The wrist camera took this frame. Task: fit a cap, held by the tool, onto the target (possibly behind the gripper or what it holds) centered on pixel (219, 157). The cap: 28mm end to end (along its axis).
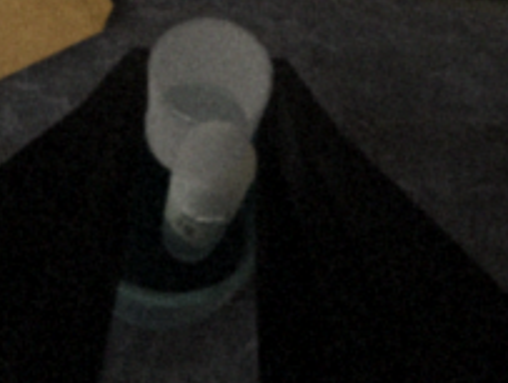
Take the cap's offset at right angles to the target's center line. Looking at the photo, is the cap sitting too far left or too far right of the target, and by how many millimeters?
Too far left, 8 mm

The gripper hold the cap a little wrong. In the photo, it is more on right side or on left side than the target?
Left side

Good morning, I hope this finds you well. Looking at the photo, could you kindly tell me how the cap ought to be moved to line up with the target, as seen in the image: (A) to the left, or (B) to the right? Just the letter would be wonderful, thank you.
B

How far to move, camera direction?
4 mm away from the camera.

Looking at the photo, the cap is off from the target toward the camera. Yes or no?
Yes
